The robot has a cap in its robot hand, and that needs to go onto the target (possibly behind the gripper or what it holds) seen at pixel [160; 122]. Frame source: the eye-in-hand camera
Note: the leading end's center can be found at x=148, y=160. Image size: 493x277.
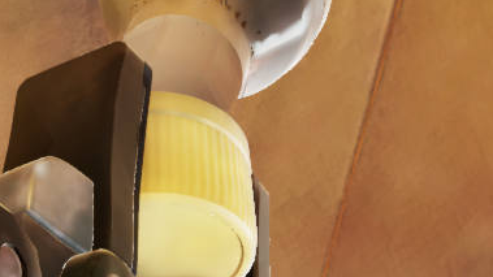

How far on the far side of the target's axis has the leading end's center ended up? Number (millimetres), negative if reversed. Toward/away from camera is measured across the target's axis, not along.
-2.5

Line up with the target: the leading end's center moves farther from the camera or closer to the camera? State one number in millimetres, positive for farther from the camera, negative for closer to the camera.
+2.5

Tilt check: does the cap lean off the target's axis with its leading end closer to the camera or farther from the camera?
Closer

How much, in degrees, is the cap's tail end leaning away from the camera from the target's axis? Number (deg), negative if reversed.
+9.0

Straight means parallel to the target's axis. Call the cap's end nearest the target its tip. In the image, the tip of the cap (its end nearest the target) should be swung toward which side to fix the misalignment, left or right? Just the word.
right

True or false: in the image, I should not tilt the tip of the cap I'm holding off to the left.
True

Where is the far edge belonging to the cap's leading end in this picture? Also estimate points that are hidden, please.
x=122, y=219

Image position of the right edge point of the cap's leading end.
x=244, y=174

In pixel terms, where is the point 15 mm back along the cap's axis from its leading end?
x=149, y=233

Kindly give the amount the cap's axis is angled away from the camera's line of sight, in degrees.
49.3

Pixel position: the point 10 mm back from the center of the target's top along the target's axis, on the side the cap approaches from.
x=149, y=153

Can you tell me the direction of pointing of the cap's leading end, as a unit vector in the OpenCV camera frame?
[-0.03, -0.73, 0.68]

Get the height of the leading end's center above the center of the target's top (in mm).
15.0

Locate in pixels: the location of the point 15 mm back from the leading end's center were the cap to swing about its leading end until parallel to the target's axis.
x=127, y=217
